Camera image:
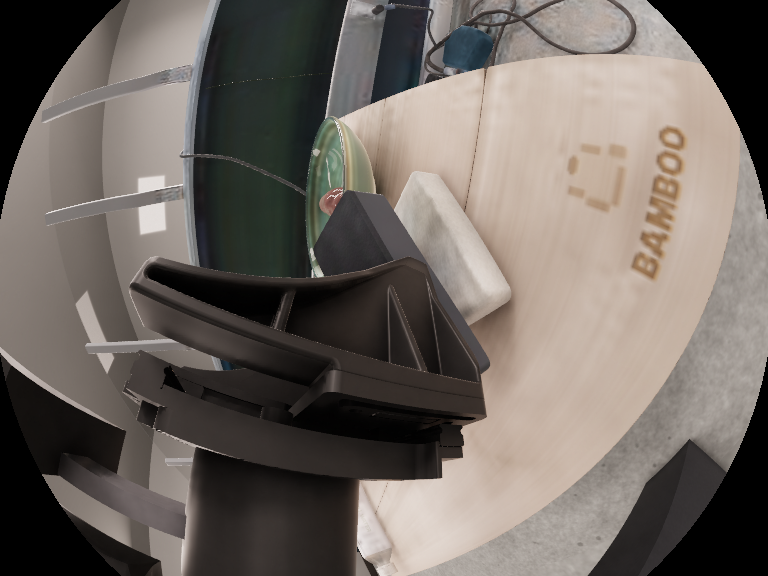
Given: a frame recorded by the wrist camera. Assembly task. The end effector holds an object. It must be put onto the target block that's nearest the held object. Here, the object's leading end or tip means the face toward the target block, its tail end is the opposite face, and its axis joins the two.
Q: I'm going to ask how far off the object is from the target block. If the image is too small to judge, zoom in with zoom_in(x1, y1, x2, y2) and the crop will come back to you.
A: zoom_in(250, 80, 680, 510)
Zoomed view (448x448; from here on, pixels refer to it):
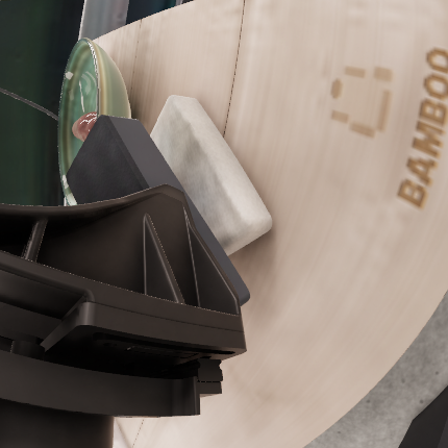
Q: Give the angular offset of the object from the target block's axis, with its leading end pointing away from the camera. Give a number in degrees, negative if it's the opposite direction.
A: 16
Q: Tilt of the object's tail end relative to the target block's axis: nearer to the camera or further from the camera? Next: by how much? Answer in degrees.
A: nearer, 16°
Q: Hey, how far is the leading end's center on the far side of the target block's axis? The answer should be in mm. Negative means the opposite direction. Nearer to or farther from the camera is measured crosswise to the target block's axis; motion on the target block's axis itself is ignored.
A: -7
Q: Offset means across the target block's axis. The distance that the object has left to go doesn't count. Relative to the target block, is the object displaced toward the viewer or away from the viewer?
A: Toward the viewer
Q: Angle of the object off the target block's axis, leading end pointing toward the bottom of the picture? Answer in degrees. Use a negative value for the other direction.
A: -2
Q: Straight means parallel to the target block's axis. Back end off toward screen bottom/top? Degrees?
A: Toward screen bottom, 2°
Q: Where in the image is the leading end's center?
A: [159, 222]
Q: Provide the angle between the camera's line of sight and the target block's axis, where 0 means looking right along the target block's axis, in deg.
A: 57°
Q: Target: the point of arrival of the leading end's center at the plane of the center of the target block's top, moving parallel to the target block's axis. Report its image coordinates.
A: [186, 220]
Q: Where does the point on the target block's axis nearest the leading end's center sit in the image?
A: [151, 184]
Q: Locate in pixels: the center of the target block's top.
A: [178, 183]
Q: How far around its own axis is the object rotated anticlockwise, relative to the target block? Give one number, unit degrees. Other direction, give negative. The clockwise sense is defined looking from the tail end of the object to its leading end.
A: 0
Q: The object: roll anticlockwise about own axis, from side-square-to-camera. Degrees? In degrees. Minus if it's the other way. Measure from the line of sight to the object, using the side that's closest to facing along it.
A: 27
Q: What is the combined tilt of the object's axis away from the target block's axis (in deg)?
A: 16°
